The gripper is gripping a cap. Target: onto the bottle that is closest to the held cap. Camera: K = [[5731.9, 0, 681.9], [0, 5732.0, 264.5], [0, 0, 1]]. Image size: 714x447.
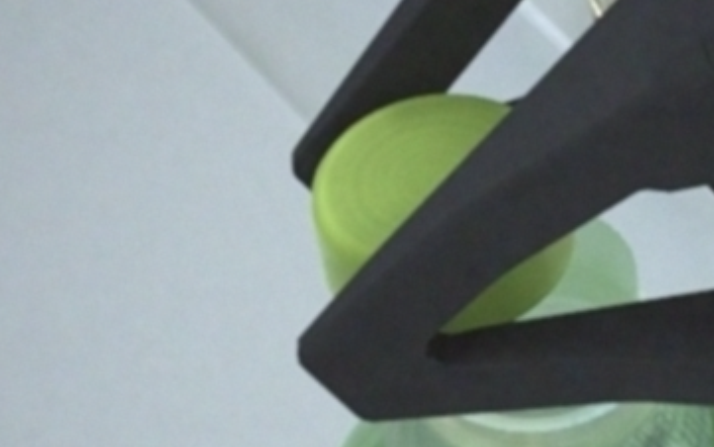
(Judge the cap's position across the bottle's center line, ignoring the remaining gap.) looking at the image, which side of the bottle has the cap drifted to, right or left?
left
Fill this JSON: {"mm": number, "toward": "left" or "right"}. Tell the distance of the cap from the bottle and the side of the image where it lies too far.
{"mm": 9.1, "toward": "left"}
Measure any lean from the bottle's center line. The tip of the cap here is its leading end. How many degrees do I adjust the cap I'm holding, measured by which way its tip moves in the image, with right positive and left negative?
-3.3°
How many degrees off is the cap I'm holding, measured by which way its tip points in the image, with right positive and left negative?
3.3°
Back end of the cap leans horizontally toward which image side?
Left
